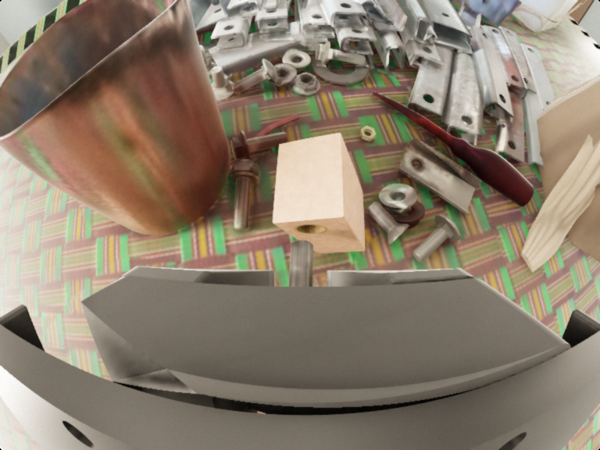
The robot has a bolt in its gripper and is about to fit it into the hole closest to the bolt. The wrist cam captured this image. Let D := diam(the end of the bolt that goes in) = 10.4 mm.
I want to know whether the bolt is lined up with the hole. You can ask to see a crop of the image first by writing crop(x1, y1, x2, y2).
crop(250, 210, 350, 310)
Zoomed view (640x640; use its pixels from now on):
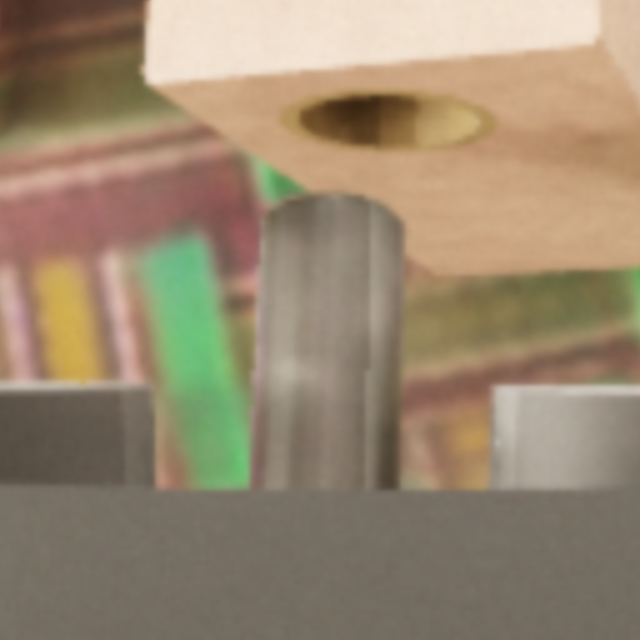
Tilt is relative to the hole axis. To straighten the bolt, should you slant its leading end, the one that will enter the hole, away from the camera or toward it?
toward
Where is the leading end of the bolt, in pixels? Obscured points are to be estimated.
(333, 208)
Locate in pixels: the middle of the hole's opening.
(388, 122)
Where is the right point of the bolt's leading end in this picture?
(406, 210)
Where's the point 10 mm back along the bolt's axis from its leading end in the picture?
(329, 345)
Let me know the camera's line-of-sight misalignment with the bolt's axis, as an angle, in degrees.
72.2
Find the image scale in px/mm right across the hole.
13.8
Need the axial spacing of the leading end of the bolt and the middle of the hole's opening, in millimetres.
6.6
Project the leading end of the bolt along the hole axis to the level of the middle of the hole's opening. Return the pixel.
(336, 119)
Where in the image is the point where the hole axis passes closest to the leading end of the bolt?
(385, 211)
